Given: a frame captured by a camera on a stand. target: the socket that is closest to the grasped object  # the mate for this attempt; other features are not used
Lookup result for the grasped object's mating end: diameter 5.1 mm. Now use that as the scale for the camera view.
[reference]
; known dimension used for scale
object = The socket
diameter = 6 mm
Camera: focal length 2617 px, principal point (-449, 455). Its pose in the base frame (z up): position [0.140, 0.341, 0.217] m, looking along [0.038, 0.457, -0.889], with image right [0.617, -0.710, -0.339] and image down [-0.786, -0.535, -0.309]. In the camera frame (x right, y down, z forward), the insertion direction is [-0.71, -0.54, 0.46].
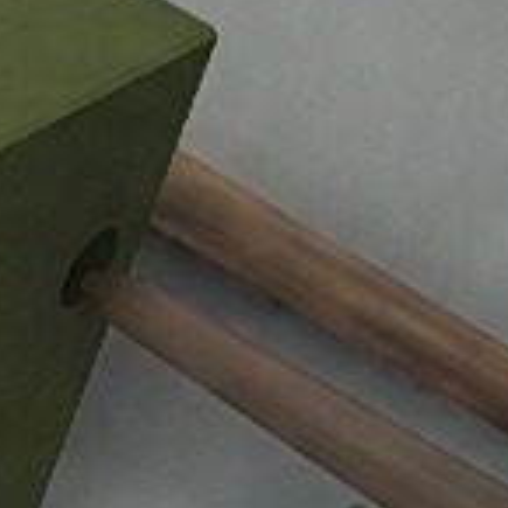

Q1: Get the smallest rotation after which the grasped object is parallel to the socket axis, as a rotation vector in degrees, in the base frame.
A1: [-3, 0, -1]
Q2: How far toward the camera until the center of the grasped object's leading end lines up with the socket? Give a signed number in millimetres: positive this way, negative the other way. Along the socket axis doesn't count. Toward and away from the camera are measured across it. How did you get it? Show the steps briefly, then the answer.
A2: Leading end at (86, 278), socket at (89, 268)
Gap along the axis ≈ 0.2 mm
Pushed straight in, it lands at (84, 277)
Its miss has a component of 1.0 px away from the camera
Scale that way ≈ 5.21 px/mm
Offset = 1.0 / 5.21 = 0.2 mm
=> 0.2
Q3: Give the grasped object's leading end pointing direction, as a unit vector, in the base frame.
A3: [-0.02, 1.00, 0.06]
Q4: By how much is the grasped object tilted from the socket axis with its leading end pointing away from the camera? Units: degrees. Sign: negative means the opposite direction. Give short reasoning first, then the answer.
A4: If it were straight, the grasped object would be seen about 70° from end-on
It's seen about 74° from end-on
Its back end leans 74 - 70 = 4° away from the camera, so its leading end points toward the camera
=> -4
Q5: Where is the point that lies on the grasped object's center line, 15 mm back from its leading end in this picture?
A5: (280, 397)
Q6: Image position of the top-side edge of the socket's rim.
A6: (115, 228)
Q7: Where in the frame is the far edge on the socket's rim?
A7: (102, 276)
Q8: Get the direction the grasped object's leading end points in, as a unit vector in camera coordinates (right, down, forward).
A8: [-0.74, -0.54, 0.40]
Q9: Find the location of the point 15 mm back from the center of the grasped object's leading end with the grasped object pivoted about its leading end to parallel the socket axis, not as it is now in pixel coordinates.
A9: (276, 397)
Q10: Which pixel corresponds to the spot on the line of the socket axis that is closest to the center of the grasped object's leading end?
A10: (91, 269)
